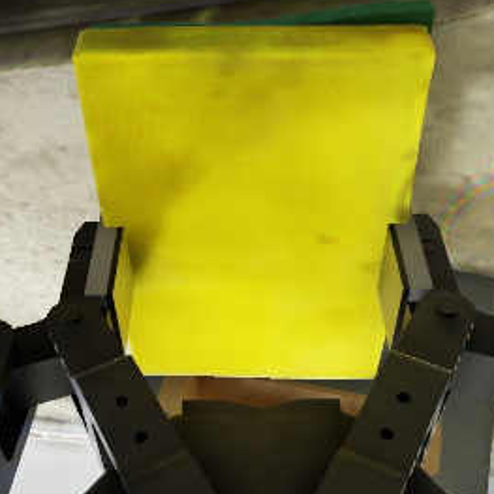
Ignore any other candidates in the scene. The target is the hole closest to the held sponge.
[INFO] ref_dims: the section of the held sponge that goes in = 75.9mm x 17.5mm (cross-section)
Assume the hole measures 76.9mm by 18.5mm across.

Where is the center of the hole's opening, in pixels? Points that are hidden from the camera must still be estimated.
(296, 412)
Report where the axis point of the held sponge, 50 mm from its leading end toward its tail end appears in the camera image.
(253, 243)
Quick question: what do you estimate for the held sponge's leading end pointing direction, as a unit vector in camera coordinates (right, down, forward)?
[0.05, 0.68, 0.73]
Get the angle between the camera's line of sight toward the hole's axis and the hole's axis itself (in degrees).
22°
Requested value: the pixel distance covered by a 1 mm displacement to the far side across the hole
2.9
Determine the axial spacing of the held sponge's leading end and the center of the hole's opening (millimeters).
16.7 mm
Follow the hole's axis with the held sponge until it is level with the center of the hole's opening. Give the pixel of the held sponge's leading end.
(253, 381)
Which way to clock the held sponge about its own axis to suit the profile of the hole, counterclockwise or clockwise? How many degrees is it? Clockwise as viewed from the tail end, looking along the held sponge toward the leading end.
Clockwise, 13°
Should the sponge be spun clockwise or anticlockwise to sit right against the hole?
clockwise
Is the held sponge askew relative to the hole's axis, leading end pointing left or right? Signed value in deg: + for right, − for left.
1
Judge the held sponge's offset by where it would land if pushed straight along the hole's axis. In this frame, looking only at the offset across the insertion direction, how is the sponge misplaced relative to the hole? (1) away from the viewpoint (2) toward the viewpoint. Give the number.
1
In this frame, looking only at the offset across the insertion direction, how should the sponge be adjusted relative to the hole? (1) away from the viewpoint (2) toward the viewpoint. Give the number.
2
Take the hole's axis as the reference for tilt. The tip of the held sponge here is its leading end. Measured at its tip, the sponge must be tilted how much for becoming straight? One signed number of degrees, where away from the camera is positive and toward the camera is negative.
+13°
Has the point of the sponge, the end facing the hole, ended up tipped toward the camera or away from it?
Toward the camera
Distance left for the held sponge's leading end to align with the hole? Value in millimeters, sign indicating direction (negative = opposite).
-14.7
